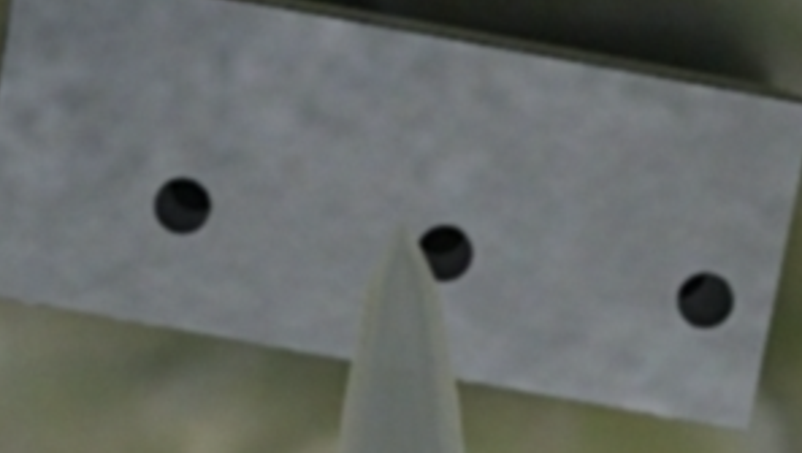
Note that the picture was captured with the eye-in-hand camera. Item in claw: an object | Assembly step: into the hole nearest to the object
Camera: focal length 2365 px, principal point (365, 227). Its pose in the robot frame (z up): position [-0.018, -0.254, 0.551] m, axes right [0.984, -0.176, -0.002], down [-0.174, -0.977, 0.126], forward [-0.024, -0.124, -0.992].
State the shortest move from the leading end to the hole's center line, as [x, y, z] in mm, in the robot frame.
[4.5, -4.8, 0.0]
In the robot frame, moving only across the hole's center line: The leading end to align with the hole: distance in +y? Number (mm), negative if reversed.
-4.8
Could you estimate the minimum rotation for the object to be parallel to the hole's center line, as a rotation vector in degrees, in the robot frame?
[-5, 2, 0]
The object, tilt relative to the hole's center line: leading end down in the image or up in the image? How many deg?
up, 5°
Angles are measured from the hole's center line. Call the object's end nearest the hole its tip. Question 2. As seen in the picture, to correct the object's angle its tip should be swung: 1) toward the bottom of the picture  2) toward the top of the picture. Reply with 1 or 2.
1
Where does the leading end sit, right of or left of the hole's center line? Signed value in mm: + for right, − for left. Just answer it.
-5.3
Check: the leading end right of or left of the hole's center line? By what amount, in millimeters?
left, 5.3 mm
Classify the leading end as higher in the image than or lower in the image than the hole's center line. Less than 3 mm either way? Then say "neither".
higher
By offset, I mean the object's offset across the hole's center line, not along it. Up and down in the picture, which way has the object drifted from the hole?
Up
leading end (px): (402, 230)
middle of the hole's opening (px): (444, 253)
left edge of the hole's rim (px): (415, 253)
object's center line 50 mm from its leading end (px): (401, 337)
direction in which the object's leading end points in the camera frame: [0.02, -0.21, 0.98]
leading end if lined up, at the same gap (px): (446, 262)
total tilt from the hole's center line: 5°
